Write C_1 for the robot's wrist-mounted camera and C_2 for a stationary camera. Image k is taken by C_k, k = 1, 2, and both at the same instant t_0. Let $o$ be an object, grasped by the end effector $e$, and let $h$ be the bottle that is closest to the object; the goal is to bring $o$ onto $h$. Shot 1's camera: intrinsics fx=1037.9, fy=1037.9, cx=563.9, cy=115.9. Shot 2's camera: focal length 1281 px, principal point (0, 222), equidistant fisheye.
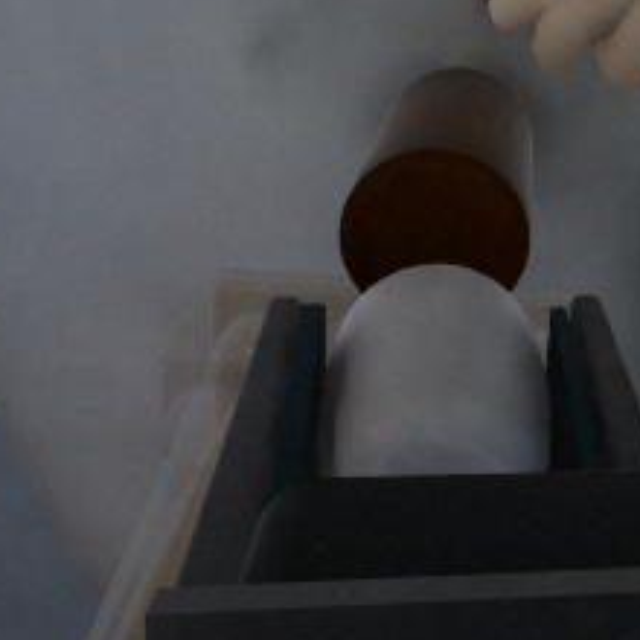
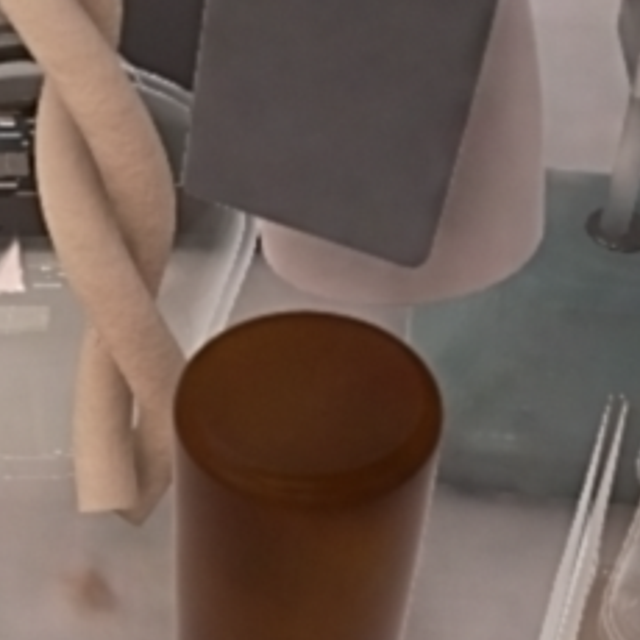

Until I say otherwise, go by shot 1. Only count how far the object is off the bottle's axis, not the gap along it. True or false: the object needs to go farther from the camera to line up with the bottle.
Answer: False
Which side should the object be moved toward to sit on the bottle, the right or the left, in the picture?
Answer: left
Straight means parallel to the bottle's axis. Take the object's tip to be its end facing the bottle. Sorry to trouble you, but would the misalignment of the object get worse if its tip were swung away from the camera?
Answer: Yes
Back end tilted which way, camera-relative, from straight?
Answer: Toward the camera.
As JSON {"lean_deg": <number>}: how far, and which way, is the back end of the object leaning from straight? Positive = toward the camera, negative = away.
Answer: {"lean_deg": 10}
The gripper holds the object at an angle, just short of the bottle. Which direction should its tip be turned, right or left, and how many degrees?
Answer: Right, 3 degrees
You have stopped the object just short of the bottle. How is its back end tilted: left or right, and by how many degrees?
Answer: Right, 3°
